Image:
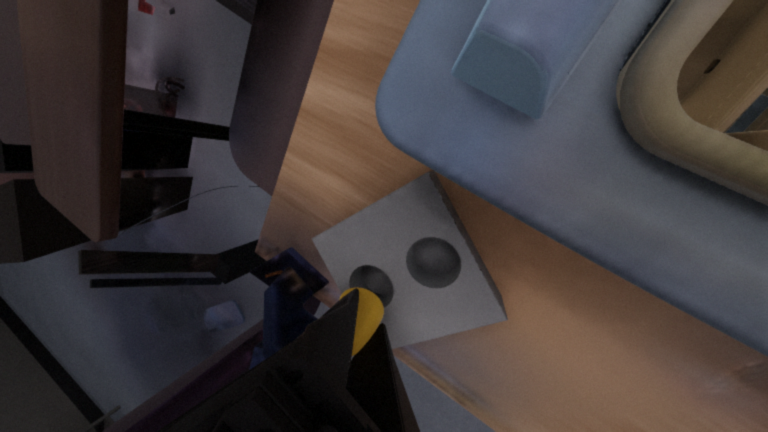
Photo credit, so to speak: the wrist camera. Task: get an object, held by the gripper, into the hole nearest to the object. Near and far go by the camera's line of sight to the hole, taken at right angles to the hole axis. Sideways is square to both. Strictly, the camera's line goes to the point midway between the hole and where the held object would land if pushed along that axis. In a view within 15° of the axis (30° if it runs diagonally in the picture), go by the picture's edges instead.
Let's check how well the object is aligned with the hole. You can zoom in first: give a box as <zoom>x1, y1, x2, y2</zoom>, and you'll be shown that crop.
<zoom>320, 240, 440, 360</zoom>
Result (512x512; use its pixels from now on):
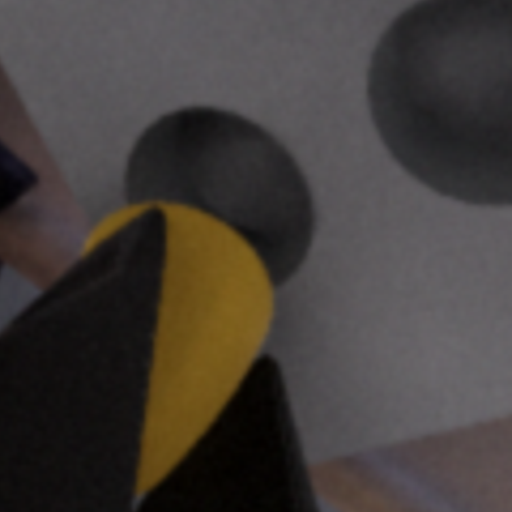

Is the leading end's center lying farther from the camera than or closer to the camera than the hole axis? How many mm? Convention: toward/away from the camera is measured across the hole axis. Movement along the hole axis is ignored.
farther, 11.9 mm

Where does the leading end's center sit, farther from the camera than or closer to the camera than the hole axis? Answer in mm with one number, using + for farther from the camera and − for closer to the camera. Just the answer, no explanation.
11.9

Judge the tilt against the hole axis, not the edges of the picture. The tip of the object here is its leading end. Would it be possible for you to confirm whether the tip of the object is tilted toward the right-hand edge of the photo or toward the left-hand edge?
It is tilted toward the left-hand edge.

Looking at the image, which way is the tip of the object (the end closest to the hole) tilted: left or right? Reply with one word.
left

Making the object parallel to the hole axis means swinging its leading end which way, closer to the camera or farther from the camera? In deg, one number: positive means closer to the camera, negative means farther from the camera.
-1.3

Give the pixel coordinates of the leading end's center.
(176, 285)

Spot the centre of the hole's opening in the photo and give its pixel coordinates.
(216, 203)

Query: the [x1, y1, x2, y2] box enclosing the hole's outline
[125, 107, 314, 297]

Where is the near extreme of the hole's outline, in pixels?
(270, 133)

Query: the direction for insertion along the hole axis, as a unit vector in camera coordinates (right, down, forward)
[0.33, -0.20, 0.92]

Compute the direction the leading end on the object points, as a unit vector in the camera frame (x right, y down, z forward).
[0.21, -0.32, 0.93]

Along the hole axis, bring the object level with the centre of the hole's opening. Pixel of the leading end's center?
(194, 260)

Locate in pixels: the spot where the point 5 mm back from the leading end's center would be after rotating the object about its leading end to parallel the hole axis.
(163, 302)
